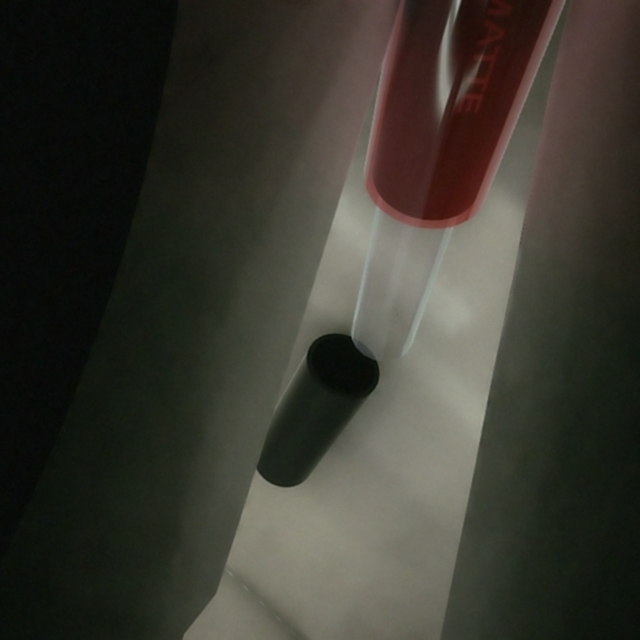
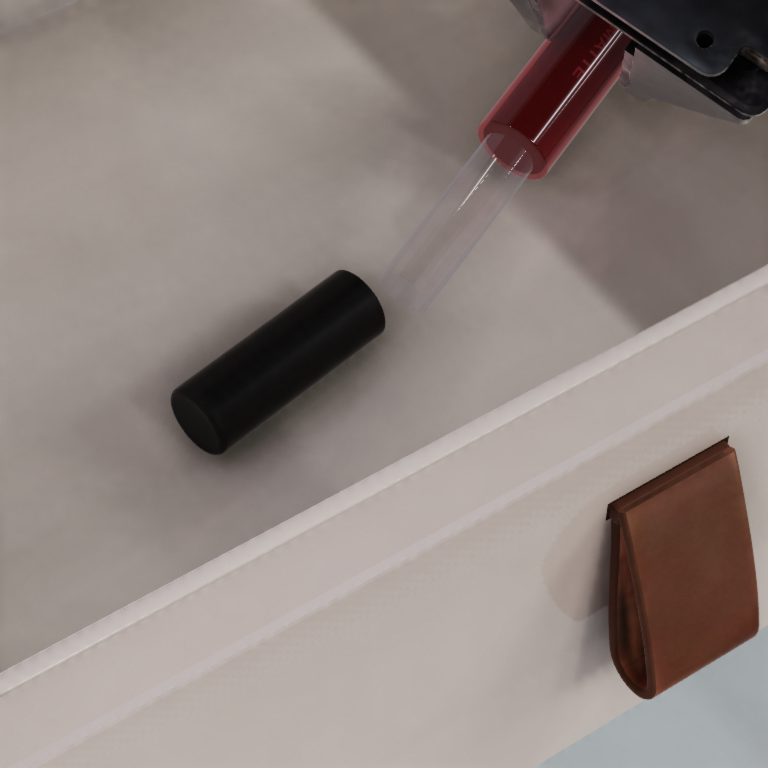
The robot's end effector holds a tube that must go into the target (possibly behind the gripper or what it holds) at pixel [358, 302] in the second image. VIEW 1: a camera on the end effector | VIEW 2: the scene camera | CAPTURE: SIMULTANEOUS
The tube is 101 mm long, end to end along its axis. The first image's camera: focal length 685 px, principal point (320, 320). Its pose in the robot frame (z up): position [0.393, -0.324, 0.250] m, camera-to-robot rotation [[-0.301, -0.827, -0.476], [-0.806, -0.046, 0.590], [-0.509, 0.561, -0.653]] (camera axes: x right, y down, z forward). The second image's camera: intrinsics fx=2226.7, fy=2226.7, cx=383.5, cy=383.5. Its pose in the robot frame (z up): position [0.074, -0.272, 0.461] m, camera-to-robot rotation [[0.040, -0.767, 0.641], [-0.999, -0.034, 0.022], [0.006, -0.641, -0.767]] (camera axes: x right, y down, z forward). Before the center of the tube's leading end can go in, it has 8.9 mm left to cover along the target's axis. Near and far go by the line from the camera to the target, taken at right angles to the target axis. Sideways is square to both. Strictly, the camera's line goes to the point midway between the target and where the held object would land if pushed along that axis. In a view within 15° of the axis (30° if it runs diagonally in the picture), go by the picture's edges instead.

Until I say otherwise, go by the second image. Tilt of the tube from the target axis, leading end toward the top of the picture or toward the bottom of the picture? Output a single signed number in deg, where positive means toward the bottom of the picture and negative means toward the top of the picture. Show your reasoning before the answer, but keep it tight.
Leading end at (403, 292)
50 mm back along its center line: (557, 90)
If it were straight, that would be at (593, 150)
The difference has a component of 68.6 px toward the top of the picture
At about 5.46 px/mm, that's 68.6 / 5.46 = 12.6 mm
Its rear end leans asin(12.6 / 50) = 15° that way, so its leading end points toward the bottom of the picture
Answer: 15
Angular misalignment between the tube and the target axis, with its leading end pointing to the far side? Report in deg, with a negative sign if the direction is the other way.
6
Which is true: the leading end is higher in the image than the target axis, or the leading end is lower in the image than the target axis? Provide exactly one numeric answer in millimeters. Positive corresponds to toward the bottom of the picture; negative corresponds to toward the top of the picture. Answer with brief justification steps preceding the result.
Leading end at (403, 292), target at (358, 302)
Gap along the axis ≈ 8.9 mm
Pushed straight in, it lands at (367, 319)
Its miss has a component of 19.5 px toward the bottom of the picture
Scale that way ≈ 5.81 px/mm
Offset = 19.5 / 5.81 = 3.4 mm
Answer: 3.4
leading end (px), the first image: (382, 334)
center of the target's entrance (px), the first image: (344, 364)
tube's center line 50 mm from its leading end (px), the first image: (454, 81)
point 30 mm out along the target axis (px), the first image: (419, 249)
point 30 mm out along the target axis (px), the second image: (477, 213)
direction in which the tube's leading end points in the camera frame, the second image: [-0.56, 0.75, -0.35]
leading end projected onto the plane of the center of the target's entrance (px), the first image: (362, 363)
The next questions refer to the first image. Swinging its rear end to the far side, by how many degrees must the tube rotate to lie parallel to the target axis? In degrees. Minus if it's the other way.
12
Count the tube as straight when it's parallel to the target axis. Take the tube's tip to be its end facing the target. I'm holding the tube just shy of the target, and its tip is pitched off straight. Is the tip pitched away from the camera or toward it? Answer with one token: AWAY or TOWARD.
AWAY
